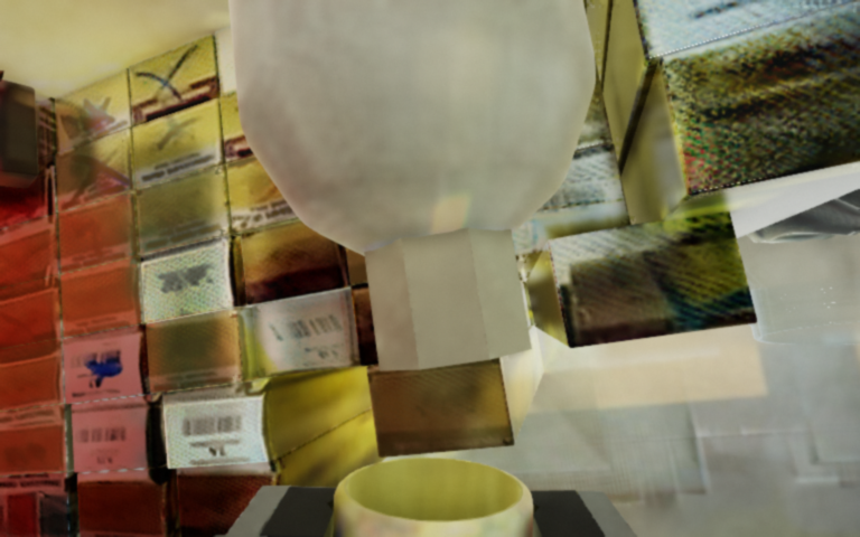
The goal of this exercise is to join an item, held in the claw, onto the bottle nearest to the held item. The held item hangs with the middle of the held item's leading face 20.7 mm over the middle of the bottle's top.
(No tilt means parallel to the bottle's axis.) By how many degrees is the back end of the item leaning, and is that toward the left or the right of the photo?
10°, toward the left.
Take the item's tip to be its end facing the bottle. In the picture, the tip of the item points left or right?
right
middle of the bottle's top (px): (455,357)
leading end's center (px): (433,483)
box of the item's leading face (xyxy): [334, 455, 533, 527]
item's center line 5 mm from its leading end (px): (432,514)
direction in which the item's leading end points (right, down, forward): [0.02, -0.99, 0.13]
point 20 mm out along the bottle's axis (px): (472,470)
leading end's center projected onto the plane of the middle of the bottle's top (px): (416,363)
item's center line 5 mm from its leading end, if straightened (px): (437,513)
